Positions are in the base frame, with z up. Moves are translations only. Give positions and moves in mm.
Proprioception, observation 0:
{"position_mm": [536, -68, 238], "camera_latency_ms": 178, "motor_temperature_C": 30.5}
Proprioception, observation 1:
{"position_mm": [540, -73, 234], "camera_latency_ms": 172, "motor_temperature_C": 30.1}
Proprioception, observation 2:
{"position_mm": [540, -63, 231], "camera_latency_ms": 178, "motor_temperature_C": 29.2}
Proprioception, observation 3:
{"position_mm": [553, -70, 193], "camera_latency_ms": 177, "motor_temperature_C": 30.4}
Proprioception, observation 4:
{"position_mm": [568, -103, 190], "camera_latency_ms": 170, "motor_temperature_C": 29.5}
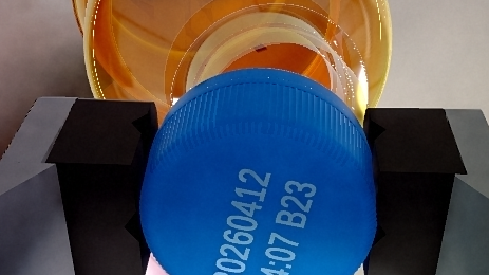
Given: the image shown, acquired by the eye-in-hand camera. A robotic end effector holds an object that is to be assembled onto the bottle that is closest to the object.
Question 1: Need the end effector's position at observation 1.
[540, -73, 234]

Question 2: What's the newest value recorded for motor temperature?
29.5 C

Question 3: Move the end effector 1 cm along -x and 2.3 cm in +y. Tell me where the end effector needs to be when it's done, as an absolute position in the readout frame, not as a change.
[558, -80, 190]
